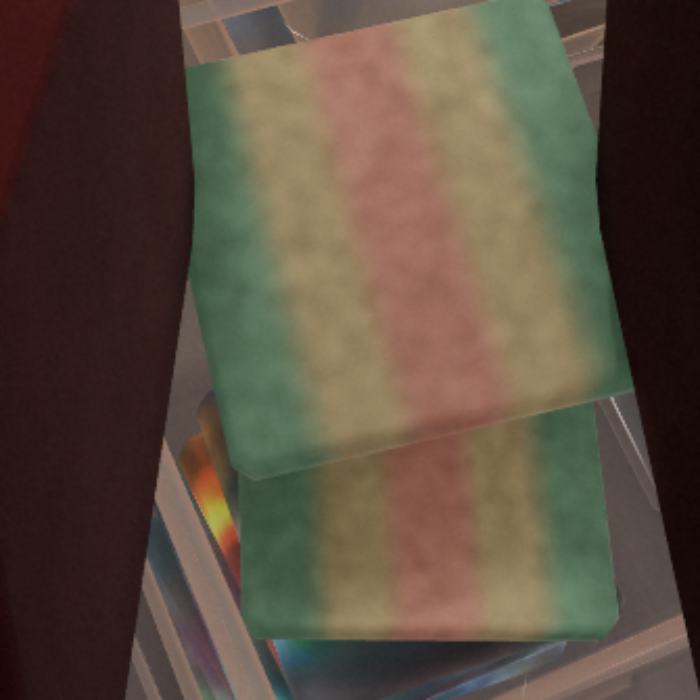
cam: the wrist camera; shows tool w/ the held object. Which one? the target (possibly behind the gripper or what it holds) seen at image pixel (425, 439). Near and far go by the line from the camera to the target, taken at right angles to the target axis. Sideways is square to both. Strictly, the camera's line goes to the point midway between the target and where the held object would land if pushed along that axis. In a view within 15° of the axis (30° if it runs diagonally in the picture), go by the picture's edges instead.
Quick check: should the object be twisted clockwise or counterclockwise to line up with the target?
clockwise
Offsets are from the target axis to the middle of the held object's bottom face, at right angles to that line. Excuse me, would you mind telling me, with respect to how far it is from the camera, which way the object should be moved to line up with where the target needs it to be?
Nearer the camera
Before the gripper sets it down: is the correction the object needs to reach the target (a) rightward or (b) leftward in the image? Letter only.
a
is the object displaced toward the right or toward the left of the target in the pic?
toward the left
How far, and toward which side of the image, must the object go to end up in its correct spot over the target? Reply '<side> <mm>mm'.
right 6.4mm
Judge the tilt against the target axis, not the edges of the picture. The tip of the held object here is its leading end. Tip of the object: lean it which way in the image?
Left
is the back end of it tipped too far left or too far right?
left
